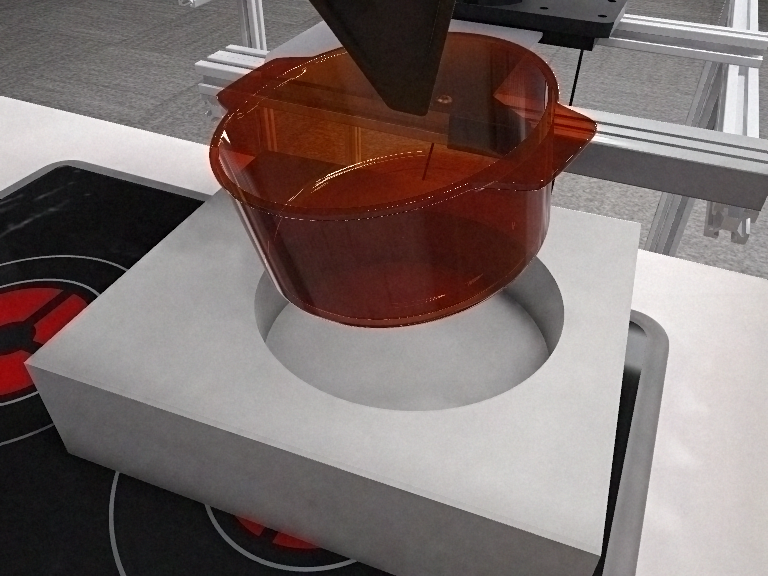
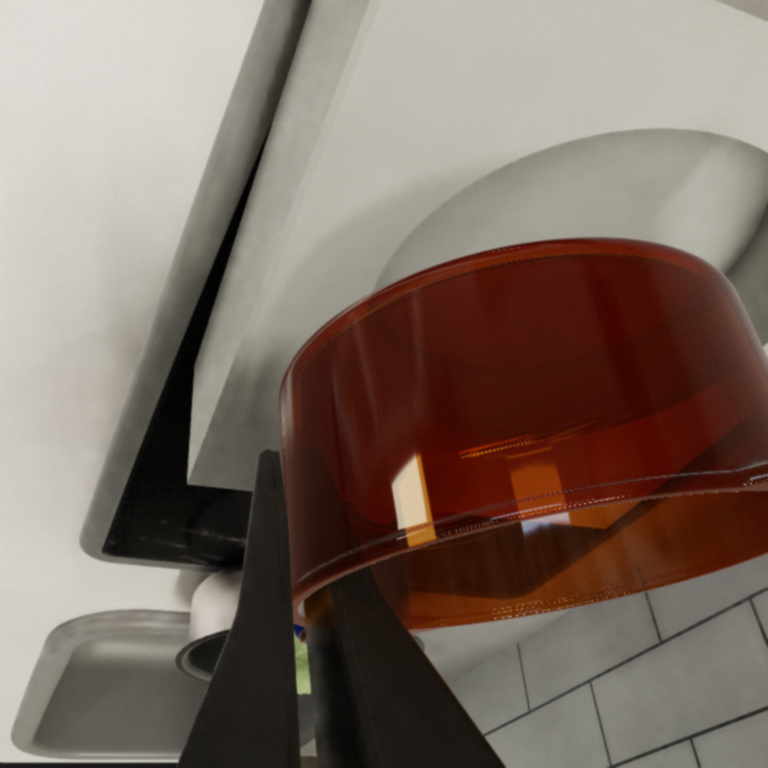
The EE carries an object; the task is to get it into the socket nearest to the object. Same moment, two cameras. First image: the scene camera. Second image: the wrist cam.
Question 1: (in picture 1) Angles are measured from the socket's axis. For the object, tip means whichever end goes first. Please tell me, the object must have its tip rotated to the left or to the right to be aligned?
To the left.
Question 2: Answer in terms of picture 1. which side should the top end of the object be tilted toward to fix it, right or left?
right
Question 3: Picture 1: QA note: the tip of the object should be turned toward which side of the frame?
Left
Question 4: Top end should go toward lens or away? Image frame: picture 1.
away
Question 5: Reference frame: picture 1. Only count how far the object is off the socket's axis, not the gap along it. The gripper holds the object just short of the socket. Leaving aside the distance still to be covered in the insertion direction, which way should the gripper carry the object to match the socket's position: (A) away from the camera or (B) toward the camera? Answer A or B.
B
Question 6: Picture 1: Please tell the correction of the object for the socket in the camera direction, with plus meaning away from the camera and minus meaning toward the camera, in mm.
-17.3 mm
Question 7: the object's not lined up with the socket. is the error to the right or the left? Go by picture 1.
to the left
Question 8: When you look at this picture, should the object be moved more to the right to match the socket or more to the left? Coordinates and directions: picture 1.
right
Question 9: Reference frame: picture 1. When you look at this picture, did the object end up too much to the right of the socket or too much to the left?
left
